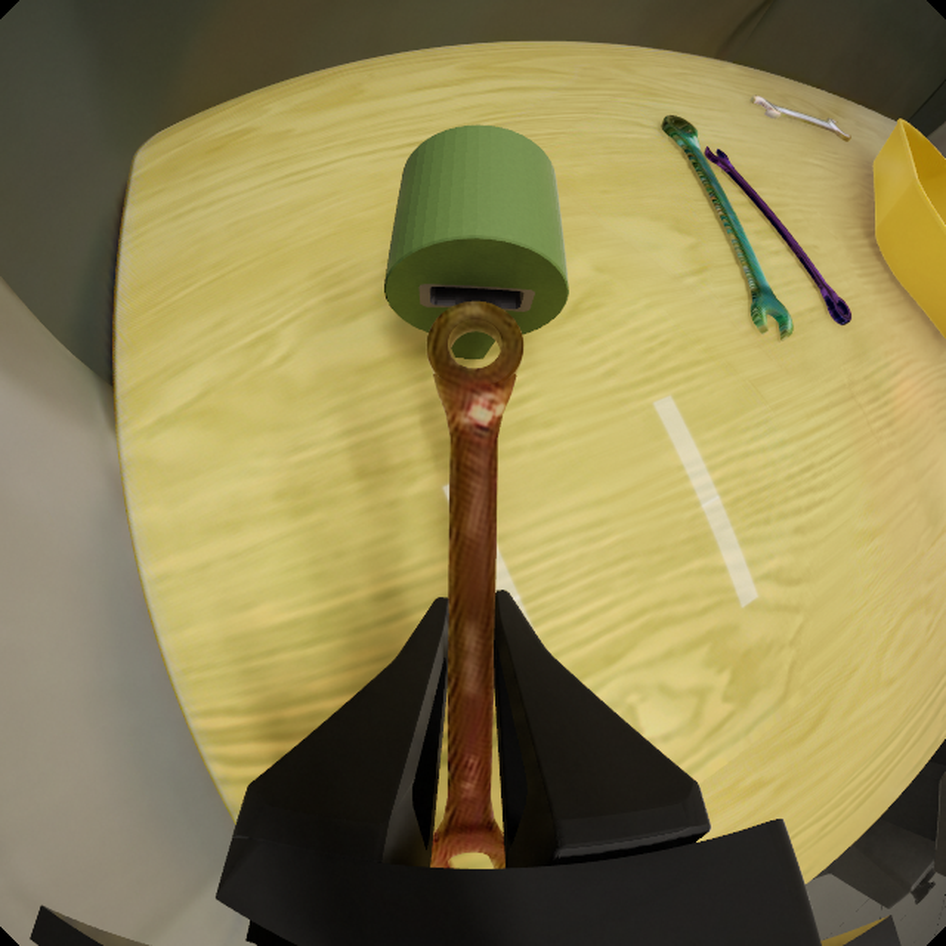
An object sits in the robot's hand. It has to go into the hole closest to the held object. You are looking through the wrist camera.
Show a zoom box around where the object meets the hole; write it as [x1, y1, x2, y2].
[220, 200, 730, 710]
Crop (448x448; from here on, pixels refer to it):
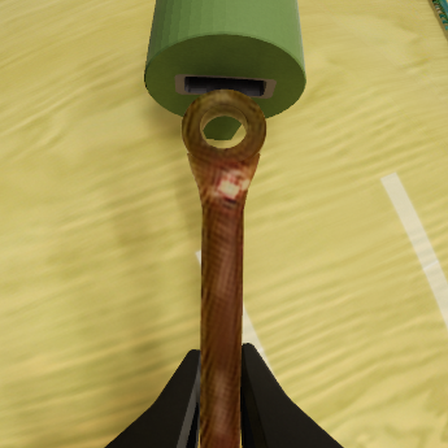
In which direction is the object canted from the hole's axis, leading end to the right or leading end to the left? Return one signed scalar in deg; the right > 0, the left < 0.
0
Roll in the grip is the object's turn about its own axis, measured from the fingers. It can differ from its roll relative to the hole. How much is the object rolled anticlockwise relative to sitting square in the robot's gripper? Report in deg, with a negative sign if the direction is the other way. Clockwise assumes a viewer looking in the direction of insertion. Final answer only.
1
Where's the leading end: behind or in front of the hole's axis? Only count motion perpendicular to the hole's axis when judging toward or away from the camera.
in front
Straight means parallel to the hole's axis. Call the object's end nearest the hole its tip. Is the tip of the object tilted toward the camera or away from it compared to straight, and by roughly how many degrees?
Toward the camera, 7°
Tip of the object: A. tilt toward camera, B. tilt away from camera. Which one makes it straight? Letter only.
B
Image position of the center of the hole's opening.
[225, 86]
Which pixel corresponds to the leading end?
[224, 93]
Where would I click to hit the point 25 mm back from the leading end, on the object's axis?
[223, 165]
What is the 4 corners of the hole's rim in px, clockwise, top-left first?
[184, 76], [267, 80], [263, 96], [184, 92]
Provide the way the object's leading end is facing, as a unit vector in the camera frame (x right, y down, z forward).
[0.01, -1.00, 0.10]
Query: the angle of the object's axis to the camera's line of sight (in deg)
63
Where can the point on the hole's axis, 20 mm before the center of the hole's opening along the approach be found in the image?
[223, 136]
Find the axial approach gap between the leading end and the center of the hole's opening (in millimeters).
6
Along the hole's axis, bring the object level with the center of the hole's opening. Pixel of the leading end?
[224, 80]
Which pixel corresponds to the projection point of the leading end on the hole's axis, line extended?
[224, 99]
